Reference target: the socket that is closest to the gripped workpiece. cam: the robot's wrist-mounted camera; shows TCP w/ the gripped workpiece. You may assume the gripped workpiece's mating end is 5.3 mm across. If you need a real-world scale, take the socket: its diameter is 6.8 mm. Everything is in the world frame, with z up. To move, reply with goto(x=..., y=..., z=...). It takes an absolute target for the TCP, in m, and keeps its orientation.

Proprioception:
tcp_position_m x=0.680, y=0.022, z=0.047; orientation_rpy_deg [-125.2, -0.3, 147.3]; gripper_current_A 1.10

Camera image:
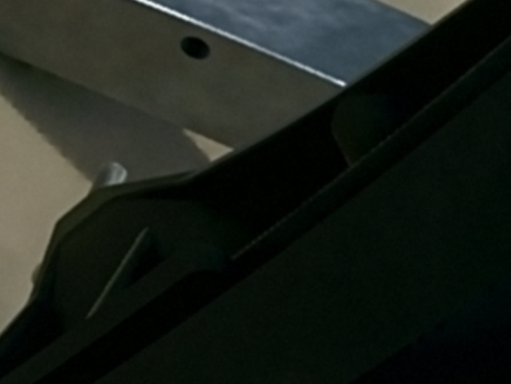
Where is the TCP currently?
x=0.680, y=0.022, z=0.047
